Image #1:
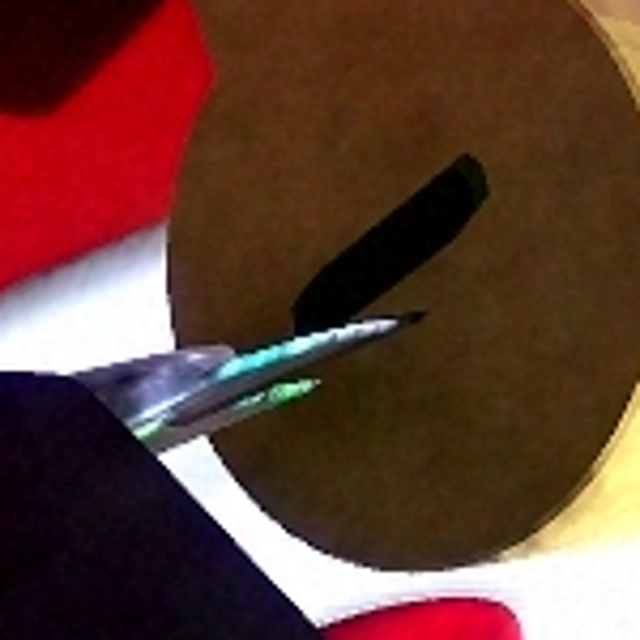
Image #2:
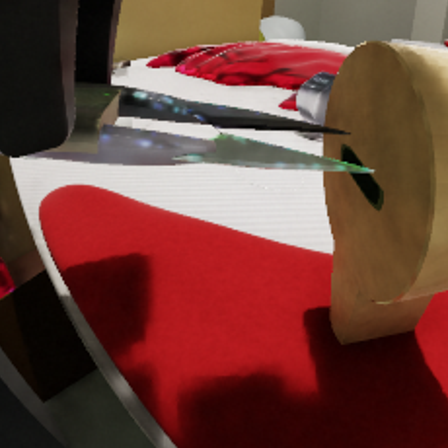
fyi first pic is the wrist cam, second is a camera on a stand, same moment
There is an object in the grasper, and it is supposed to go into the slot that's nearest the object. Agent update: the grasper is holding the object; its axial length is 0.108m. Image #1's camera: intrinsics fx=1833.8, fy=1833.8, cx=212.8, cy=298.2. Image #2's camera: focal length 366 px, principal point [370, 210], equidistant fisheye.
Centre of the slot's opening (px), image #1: [385, 254]
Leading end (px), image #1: [381, 343]
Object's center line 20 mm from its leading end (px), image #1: [245, 391]
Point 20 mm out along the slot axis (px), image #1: [233, 244]
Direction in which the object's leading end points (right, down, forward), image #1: [0.62, -0.17, 0.76]
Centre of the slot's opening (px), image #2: [359, 173]
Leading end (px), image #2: [367, 152]
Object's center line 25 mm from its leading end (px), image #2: [242, 133]
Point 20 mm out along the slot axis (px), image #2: [266, 179]
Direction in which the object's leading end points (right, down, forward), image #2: [0.84, 0.06, 0.53]
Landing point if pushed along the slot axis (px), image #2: [371, 152]
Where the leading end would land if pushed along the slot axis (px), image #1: [387, 344]

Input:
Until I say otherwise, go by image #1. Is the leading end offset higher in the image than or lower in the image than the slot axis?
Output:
Lower

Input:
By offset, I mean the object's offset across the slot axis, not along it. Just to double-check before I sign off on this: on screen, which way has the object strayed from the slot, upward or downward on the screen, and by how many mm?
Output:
Downward, 8.0 mm

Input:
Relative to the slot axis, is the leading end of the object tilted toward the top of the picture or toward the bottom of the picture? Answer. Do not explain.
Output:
Up

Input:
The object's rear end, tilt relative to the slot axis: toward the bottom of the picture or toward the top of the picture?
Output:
Down

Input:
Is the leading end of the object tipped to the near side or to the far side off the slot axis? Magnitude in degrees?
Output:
5° to the far side

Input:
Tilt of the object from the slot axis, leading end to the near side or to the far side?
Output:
Far side

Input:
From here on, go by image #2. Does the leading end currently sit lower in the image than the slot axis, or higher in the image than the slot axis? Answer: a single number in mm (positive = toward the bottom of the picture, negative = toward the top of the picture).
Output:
-4.3

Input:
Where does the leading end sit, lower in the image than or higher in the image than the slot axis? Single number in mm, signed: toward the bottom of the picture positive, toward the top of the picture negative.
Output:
-4.3

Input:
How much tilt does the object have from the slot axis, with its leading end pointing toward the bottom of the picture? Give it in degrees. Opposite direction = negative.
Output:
9

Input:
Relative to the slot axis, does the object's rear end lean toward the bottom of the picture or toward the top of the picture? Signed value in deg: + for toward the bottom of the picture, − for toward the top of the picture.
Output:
-9
